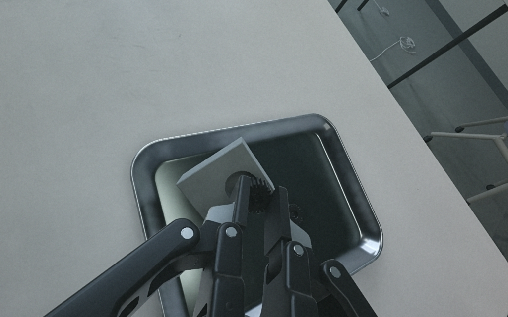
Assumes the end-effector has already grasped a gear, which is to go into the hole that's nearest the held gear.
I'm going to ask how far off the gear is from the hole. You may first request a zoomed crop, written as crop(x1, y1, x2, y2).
crop(190, 150, 310, 270)
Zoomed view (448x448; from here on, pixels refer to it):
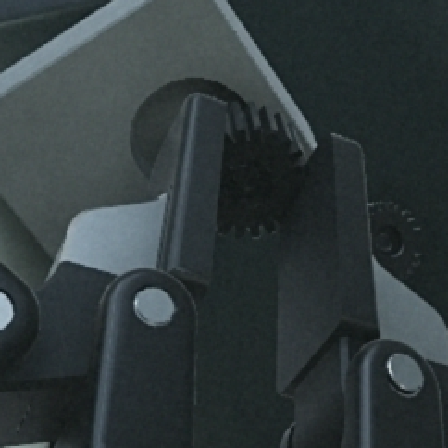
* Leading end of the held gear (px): (242, 154)
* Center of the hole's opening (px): (193, 138)
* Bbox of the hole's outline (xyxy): [130, 78, 256, 196]
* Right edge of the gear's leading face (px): (300, 147)
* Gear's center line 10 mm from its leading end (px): (247, 180)
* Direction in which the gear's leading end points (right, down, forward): [-0.08, -0.30, 0.95]
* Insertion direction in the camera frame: [-0.07, -0.26, 0.96]
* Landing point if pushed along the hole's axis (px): (241, 148)
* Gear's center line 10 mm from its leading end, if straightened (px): (246, 178)
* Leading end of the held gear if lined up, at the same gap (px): (194, 144)
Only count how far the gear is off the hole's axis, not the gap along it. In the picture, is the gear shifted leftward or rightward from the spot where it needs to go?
It's shifted rightward.
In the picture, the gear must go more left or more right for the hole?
More left
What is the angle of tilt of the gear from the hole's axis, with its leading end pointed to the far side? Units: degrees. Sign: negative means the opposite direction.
-2
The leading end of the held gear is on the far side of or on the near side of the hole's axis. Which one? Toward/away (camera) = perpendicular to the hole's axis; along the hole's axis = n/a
Far side
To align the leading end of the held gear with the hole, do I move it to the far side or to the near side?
Near side
